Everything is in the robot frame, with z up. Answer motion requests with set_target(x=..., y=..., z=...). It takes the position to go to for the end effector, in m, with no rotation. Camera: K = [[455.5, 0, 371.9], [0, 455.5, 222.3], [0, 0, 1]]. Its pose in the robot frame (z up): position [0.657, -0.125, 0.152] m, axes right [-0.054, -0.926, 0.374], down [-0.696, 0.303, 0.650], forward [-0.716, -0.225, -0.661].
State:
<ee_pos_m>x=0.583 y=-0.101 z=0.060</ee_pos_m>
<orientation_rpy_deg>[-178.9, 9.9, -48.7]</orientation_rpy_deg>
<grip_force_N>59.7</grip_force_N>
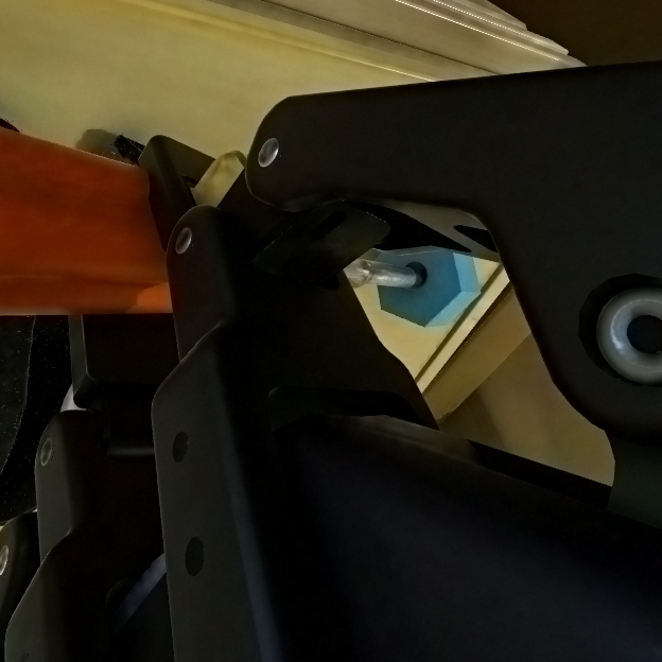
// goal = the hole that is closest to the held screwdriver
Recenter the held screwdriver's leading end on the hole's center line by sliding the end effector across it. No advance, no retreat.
set_target(x=0.583, y=-0.099, z=0.056)
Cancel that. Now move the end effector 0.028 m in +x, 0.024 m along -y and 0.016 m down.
set_target(x=0.611, y=-0.125, z=0.044)
